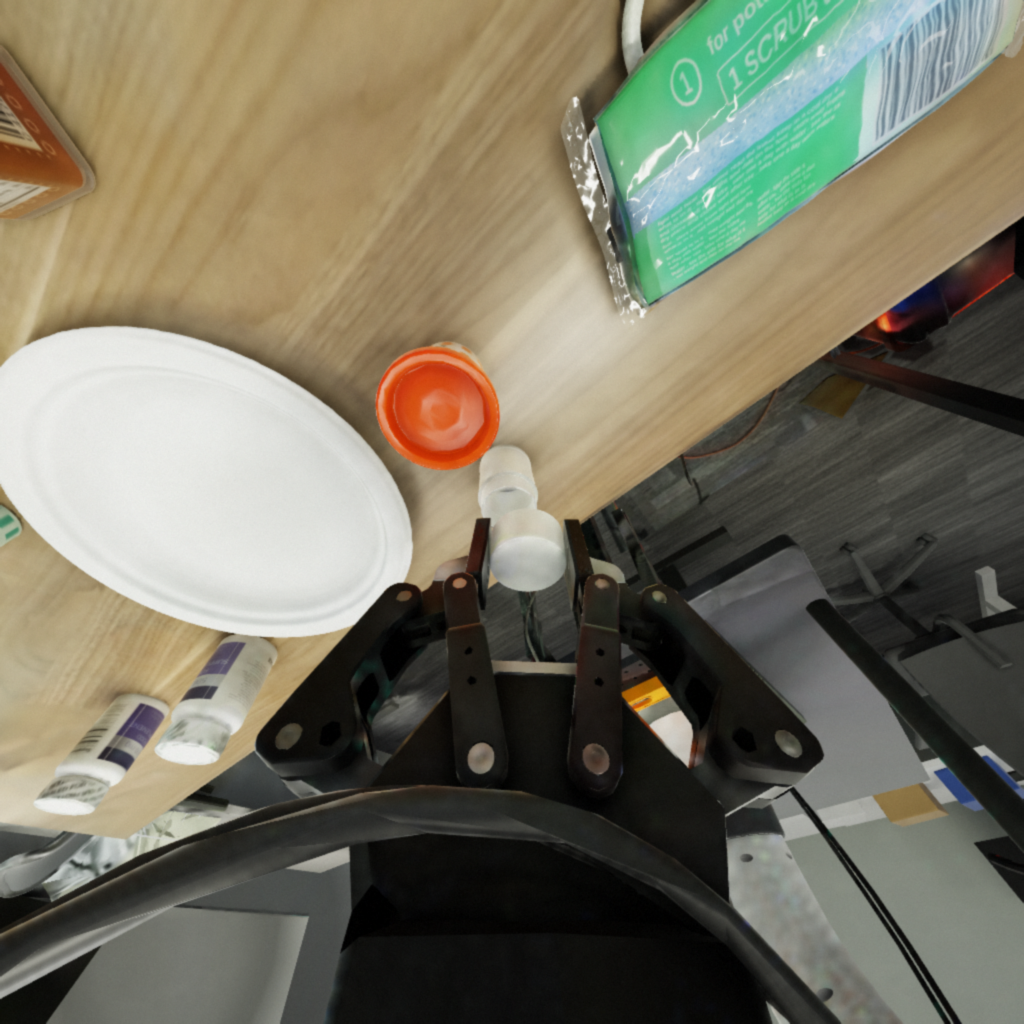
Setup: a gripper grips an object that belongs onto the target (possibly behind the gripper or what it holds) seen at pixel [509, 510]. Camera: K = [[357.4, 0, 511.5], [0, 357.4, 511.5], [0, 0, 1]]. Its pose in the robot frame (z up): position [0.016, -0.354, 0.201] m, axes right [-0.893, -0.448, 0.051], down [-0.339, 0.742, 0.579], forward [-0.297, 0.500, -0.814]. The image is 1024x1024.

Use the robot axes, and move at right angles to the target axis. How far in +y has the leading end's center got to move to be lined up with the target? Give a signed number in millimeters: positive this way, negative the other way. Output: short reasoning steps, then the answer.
Move right ≈ -7.3 mm, along [-0.85, -0.53, 0.00]
Move away from the camera ≈ 2.7 mm, along [-0.53, 0.85, 0.00]
y: -7.3 × -0.53 + 2.7 × 0.85 = 6.2 mm
Final answer: +6.2
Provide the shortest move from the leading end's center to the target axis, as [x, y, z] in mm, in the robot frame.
[4.8, 6.2, 0.0]
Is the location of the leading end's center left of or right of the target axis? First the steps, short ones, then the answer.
Leading end at [526, 536], target at [509, 510]
Gap along the axis ≈ 26.3 mm
Pushed straight on, it lands at [522, 504]
Its miss has a component of 14.0 px right
Scale that way ≈ 1.9 px/mm
Offset = 14.0 / 1.9 = 7.4 mm
Final answer: Right
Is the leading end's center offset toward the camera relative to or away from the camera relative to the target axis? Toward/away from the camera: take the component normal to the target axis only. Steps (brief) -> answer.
Leading end at [526, 536], target at [509, 510]
Gap along the axis ≈ 26.3 mm
Pushed straight on, it lands at [522, 504]
Its miss has a component of 4.2 px toward the camera
Scale that way ≈ 1.56 px/mm
Offset = 4.2 / 1.56 = 2.7 mm
Final answer: Toward
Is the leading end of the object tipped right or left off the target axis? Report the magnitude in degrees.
Right, 4°
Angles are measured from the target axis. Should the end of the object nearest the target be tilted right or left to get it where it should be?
left
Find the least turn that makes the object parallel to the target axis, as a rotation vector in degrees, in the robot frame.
[3, -3, 0]
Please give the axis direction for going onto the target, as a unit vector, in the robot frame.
[0.00, 0.00, -1.00]
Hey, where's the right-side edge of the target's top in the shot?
[537, 507]
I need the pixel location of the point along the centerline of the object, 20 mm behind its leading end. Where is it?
[528, 567]
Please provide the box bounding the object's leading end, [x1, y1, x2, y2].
[491, 508, 562, 561]
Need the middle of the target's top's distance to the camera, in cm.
18.9 cm
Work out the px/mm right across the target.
1.9
